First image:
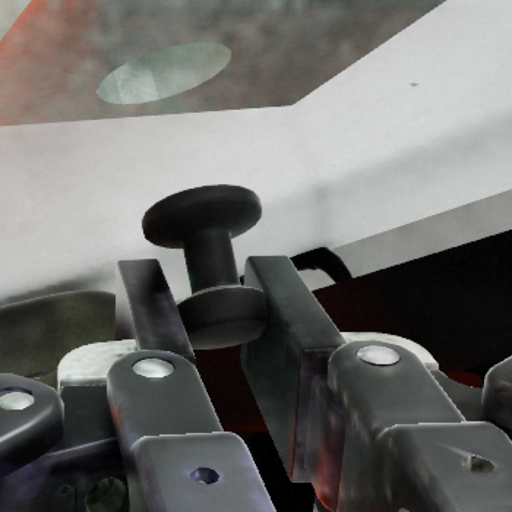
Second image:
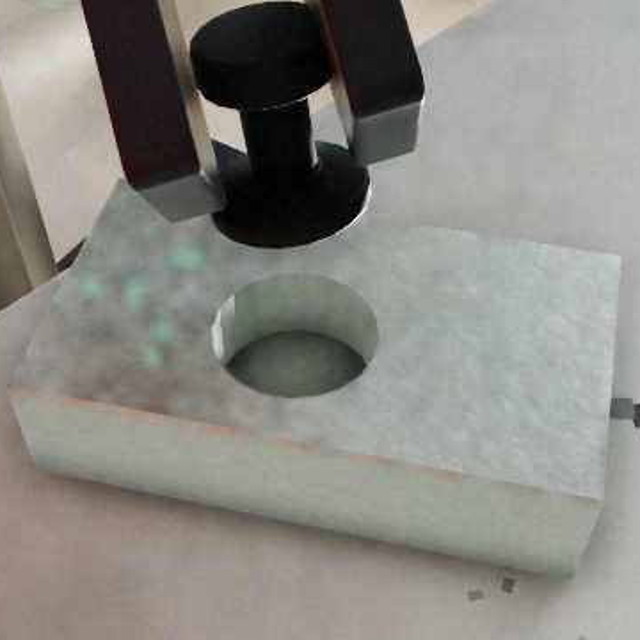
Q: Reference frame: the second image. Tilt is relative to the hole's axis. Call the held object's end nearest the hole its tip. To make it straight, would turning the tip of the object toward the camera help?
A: No
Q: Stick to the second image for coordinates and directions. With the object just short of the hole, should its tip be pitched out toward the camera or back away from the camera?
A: Back away from the camera
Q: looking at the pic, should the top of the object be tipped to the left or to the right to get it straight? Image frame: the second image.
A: right
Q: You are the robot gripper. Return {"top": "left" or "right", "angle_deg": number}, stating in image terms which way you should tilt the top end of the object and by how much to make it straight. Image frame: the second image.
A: {"top": "right", "angle_deg": 7.8}
